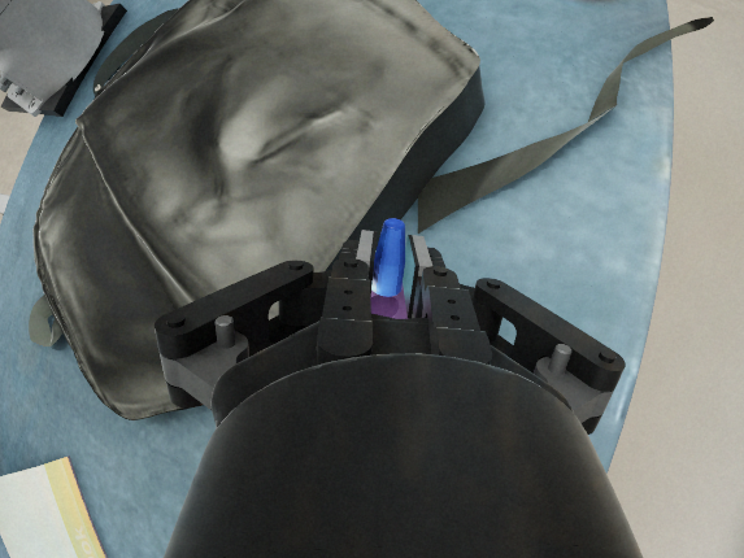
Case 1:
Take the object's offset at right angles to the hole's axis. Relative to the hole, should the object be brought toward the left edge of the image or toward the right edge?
It should be brought toward the left edge.
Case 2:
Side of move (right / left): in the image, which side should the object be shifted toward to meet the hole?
Left
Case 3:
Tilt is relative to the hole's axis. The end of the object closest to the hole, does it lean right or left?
It leans left.
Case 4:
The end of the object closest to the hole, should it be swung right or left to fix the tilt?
It should be swung right.
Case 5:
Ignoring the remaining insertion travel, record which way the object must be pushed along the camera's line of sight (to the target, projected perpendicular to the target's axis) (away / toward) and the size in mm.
Away, 1.5 mm
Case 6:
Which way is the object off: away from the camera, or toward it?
toward
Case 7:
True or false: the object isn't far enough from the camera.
True
